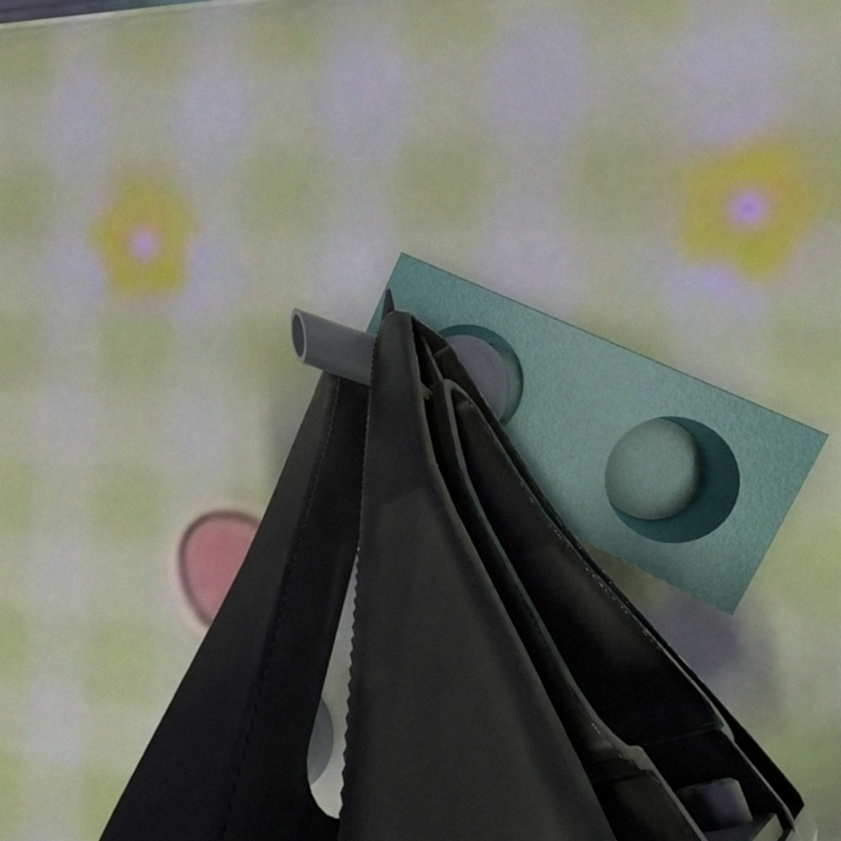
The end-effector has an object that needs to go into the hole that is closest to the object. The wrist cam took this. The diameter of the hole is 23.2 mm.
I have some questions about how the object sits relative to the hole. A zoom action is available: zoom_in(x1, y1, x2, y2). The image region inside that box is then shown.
zoom_in(200, 220, 620, 640)
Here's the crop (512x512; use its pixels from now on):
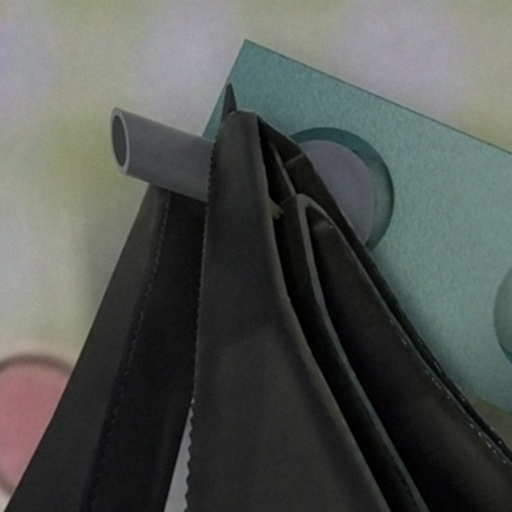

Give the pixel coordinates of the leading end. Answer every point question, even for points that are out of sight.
(314, 207)

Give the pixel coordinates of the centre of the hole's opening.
(321, 199)

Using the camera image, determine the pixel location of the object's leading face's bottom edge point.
(311, 273)

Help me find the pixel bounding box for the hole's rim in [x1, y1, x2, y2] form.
[251, 127, 394, 271]

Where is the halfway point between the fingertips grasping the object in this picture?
(224, 165)

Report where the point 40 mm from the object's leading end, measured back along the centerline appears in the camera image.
(153, 152)

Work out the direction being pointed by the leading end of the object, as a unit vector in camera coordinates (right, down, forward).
[0.49, 0.10, 0.87]

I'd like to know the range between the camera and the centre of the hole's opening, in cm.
12.2 cm

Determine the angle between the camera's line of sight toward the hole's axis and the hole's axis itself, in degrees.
10°

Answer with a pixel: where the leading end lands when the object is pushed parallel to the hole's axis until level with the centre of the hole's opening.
(321, 209)

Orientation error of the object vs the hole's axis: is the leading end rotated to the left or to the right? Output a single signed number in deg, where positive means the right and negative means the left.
16

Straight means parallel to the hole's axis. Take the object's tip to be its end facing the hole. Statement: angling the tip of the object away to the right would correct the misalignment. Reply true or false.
false

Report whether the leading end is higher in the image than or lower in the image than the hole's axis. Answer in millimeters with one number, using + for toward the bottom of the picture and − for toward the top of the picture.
1.6

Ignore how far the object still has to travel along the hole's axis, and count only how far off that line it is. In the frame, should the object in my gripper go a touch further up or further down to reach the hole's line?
up

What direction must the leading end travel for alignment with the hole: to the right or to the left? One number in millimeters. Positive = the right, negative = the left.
0.1

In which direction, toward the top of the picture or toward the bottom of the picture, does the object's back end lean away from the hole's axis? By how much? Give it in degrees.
up, 6°

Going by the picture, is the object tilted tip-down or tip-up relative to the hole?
tip-down
